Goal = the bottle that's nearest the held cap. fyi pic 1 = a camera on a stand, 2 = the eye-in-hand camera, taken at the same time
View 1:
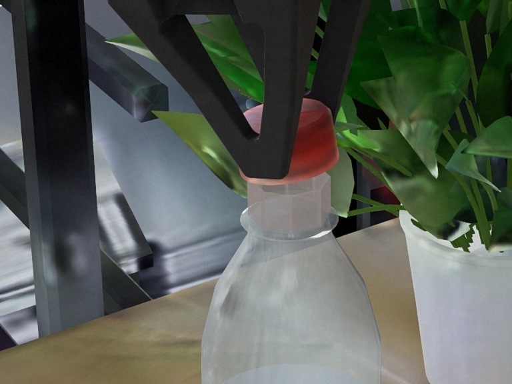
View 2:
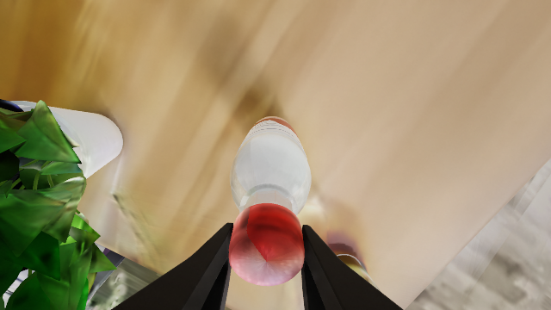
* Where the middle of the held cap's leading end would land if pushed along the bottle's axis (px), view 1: (289, 178)
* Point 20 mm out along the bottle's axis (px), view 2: (266, 252)
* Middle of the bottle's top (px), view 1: (289, 177)
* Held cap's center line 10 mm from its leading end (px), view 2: (267, 247)
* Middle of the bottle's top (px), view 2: (267, 225)

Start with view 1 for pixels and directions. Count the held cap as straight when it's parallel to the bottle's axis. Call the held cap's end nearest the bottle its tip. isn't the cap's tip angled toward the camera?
yes

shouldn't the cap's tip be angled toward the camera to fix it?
no
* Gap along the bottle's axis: 5.2 mm
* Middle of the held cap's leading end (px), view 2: (267, 231)
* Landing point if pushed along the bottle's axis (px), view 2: (268, 225)
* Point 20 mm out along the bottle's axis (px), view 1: (288, 122)
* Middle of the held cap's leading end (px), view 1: (289, 164)
